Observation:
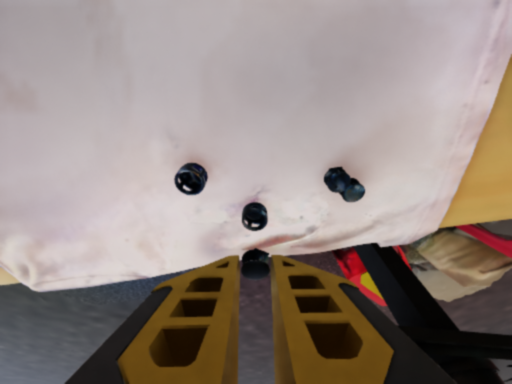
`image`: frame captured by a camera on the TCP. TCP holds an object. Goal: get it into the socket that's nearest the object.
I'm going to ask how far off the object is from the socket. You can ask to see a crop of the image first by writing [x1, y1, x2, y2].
[210, 180, 310, 280]
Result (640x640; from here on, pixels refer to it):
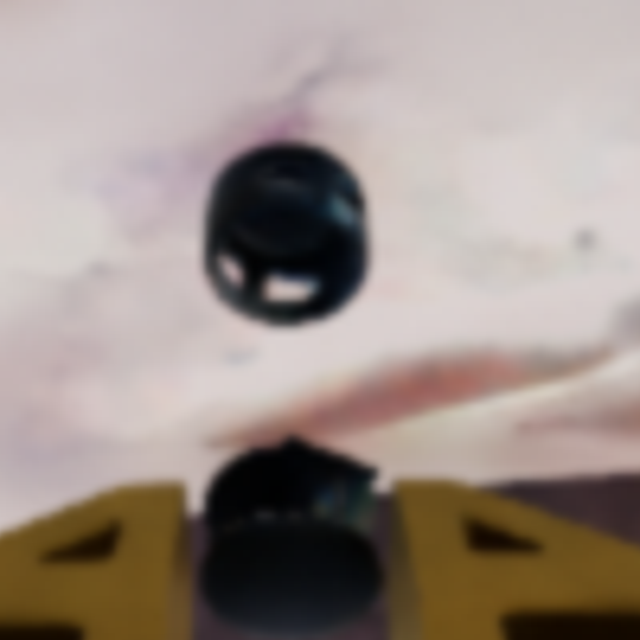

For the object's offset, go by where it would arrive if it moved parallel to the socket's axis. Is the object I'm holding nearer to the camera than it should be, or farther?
It's nearer than it should be.

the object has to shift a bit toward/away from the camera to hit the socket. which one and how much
away, 1.7 mm
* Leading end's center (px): [290, 500]
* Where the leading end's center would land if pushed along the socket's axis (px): [288, 253]
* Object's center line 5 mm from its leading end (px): [290, 557]
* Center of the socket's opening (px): [286, 267]

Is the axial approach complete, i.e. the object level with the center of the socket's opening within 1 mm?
No

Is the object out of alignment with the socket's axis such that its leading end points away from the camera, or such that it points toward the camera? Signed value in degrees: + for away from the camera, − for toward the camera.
-1
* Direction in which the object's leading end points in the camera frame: [-0.01, -0.53, 0.85]

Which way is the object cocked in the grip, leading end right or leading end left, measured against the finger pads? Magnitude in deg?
0°
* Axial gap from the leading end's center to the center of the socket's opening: 29.1 mm
